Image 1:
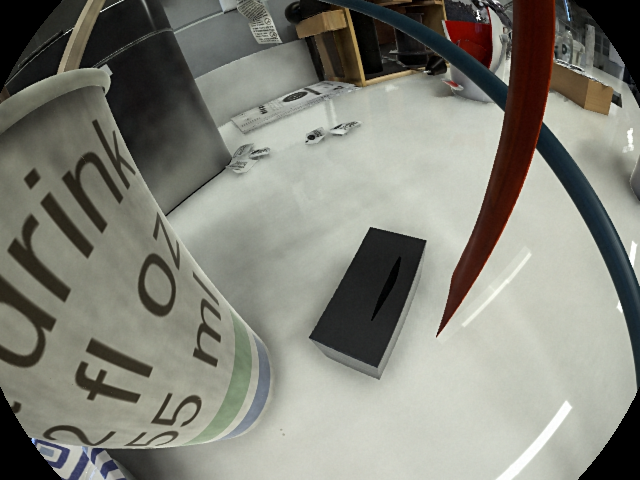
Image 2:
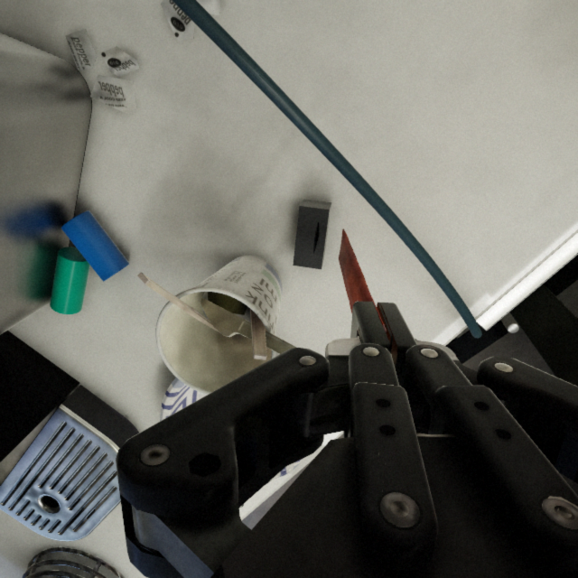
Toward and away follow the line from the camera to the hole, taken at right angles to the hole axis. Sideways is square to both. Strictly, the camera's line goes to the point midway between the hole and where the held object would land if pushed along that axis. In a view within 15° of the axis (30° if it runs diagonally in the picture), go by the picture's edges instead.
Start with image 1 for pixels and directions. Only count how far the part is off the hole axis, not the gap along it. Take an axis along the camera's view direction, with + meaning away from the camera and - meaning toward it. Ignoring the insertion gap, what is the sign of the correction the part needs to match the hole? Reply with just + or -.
+
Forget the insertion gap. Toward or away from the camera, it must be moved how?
Away from the camera
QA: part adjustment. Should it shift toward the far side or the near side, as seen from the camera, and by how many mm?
Far side, 3.4 mm
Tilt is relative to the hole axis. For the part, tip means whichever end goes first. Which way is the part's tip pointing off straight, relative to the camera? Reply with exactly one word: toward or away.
toward
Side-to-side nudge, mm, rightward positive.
-20.3 mm
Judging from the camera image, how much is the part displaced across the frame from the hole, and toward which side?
20.3 mm toward the right
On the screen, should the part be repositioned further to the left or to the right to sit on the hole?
It should be repositioned further to the left.
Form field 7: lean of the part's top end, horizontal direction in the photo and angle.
Right, 6°
